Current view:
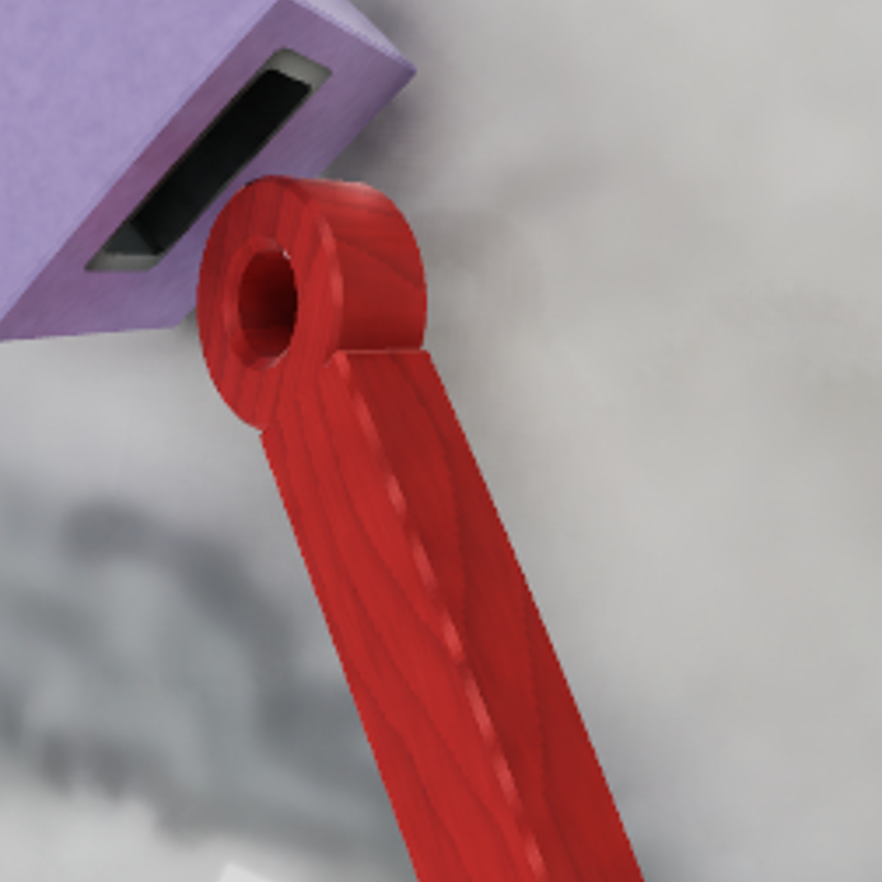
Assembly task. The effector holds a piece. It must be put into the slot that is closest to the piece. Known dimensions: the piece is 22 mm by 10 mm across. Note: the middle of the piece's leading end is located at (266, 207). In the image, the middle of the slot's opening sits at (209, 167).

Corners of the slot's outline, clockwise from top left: (267, 67), (314, 86), (160, 255), (102, 253)
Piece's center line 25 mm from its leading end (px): (361, 442)
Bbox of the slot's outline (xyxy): [102, 67, 314, 255]
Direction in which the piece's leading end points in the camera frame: [-0.31, -0.87, 0.38]
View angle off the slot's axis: 67.4 degrees
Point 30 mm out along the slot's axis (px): (427, 416)
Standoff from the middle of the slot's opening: 5.3 mm
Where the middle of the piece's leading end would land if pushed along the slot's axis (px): (230, 167)
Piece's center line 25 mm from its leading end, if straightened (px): (445, 410)
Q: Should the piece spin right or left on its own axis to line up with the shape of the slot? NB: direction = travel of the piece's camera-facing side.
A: Right
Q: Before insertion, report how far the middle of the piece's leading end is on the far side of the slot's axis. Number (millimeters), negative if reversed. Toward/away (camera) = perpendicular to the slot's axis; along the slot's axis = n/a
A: +3.5
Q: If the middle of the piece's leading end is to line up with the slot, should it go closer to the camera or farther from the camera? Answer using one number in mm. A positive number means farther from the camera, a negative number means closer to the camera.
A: -3.5
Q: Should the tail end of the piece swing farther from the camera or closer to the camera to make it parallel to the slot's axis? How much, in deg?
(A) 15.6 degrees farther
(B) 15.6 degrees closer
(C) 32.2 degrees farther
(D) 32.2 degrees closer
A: A
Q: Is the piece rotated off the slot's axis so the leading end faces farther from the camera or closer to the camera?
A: Farther
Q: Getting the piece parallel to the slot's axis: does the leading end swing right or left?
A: Left
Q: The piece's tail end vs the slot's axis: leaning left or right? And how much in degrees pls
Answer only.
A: 16.3 degrees left
